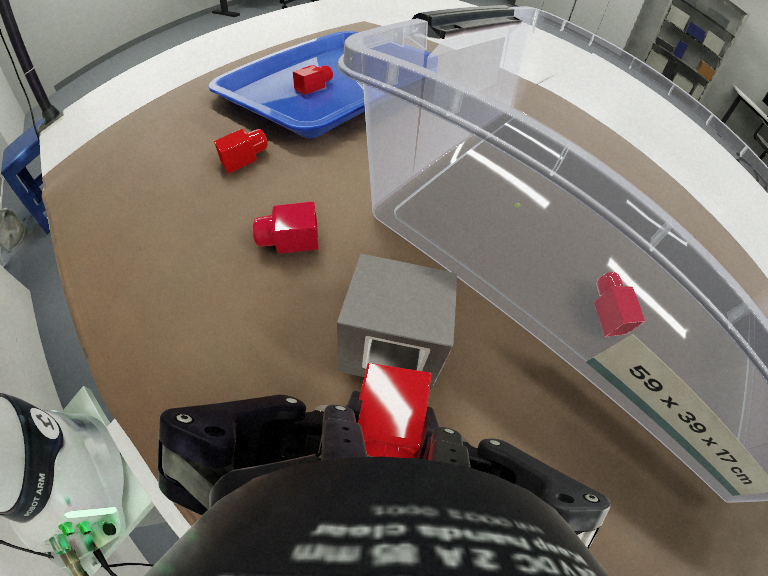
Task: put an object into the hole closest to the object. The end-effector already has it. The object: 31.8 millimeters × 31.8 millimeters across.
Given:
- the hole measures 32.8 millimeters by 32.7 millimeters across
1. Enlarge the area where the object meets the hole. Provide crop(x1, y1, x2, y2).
crop(300, 220, 530, 450)
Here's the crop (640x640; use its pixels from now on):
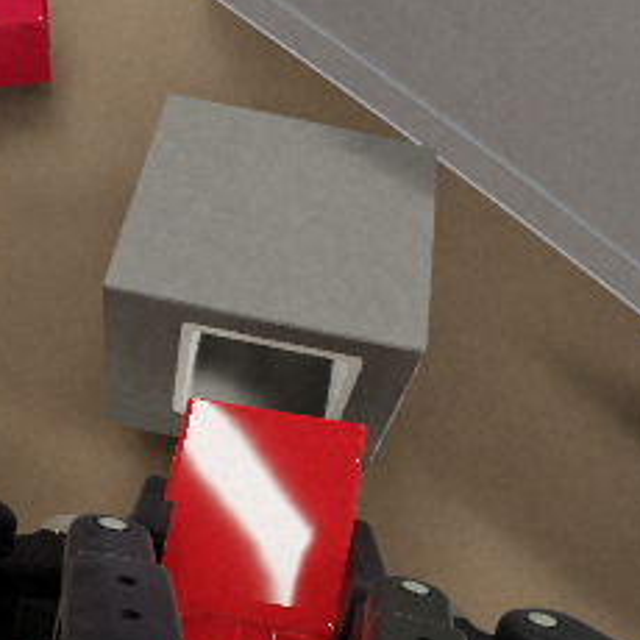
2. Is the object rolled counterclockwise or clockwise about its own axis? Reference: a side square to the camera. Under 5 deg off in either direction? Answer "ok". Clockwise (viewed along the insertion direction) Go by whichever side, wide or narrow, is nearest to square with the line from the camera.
ok
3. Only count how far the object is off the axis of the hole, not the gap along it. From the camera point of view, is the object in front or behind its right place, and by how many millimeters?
In front, 15.9 mm
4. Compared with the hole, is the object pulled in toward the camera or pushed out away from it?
Pulled in
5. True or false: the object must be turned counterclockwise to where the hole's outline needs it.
False
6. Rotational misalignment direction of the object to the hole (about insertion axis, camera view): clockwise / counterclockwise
counterclockwise
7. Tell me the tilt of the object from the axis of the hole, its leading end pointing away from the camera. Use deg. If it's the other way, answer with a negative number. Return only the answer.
-5
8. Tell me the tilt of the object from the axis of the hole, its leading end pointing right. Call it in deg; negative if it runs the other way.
0
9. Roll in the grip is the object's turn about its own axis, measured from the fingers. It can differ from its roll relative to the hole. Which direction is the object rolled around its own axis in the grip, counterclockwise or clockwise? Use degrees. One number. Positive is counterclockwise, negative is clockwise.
7
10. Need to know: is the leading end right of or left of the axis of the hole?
Right
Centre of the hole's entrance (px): [261, 387]
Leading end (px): [274, 445]
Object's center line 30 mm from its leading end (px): [245, 596]
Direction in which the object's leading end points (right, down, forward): [0.19, -0.77, 0.61]
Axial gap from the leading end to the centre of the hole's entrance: 21.9 mm
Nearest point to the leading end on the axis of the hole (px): [244, 477]
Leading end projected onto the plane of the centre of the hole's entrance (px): [290, 351]
